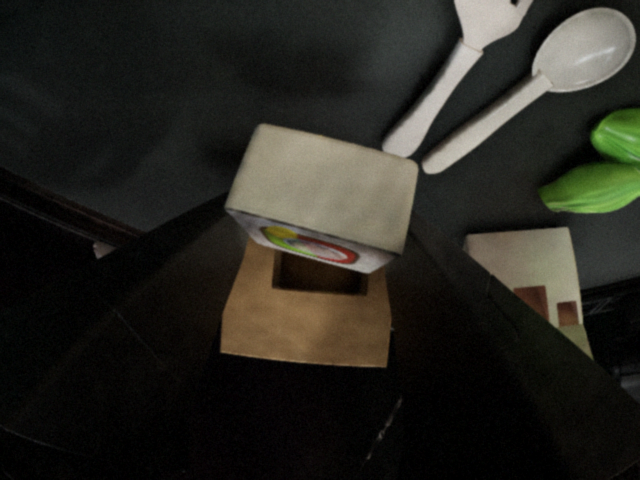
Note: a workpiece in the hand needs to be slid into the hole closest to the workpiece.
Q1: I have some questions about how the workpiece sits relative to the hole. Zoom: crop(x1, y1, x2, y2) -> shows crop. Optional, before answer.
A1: crop(250, 160, 440, 350)
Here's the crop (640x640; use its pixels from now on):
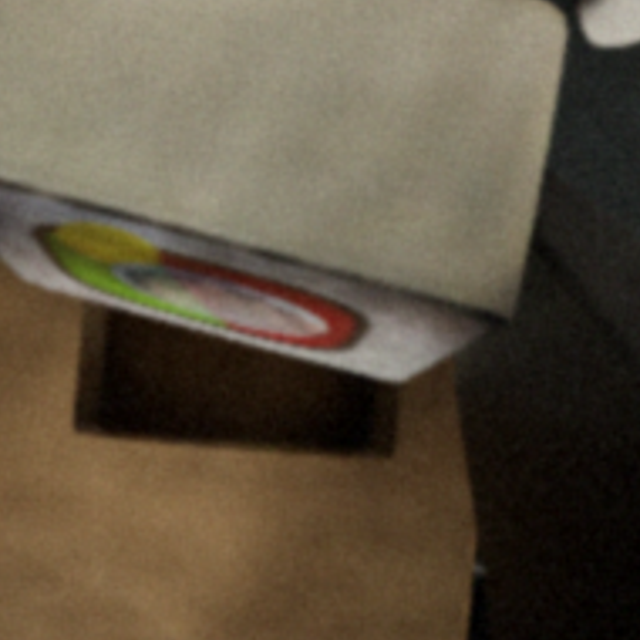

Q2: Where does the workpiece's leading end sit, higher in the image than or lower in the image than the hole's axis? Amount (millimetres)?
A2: Higher, 11 mm

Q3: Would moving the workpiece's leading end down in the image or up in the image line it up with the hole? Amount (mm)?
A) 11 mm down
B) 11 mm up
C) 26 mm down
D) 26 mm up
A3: A

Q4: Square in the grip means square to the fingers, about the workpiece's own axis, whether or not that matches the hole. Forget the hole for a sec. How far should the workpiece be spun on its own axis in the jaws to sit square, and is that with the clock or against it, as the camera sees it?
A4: 10 degrees against the clock

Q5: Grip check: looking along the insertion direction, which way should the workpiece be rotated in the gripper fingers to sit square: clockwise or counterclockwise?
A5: Counterclockwise

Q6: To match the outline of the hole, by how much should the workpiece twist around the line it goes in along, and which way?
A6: Anticlockwise, 11°.

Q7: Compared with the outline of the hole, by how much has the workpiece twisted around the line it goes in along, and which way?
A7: Clockwise, 11°.

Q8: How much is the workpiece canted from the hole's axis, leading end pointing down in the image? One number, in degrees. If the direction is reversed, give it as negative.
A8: 5

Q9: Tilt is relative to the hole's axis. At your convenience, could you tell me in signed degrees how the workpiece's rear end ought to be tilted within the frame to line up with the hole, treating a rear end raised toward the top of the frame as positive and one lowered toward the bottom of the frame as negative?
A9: -5°

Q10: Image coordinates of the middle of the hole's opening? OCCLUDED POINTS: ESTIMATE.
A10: (240, 352)

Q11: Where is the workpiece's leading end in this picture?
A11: (239, 223)

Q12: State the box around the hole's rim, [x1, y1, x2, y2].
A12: [72, 243, 407, 460]

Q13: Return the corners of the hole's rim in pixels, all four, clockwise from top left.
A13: (89, 243), (407, 268), (394, 460), (72, 434)

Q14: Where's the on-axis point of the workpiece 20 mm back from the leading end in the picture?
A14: (241, 156)

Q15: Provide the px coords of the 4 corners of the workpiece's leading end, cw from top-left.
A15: (90, 74), (450, 168), (398, 386), (21, 281)

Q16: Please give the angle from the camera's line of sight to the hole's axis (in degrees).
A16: 3 deg

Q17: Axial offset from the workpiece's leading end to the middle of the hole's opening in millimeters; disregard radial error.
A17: Can't tell exactly when looking along the axis: roughly 25 to 38 mm. A side view would help.

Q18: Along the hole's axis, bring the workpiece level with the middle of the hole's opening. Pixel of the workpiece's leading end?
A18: (239, 263)
